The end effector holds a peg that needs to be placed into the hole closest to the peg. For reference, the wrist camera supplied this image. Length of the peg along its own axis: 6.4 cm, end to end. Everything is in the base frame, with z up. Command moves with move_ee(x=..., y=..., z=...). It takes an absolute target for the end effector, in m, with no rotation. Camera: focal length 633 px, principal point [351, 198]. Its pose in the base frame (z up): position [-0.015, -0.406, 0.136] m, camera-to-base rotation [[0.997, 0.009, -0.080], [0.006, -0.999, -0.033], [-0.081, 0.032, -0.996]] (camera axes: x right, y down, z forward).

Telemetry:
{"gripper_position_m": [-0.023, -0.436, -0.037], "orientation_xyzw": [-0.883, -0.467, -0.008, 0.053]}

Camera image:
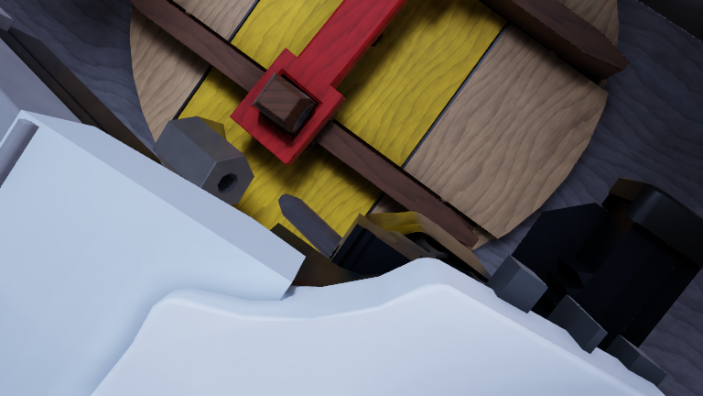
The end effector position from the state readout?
[-0.023, -0.436, -0.037]
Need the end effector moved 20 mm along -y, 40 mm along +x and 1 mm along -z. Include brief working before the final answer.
Now at [-0.023, -0.436, -0.037]
Move by [0.040, -0.020, -0.001]
x: -0.023 + 0.040 = 0.017
y: -0.436 - 0.020 = -0.456
z: -0.037 - 0.001 = -0.038
Answer: move_ee(x=0.017, y=-0.456, z=-0.038)
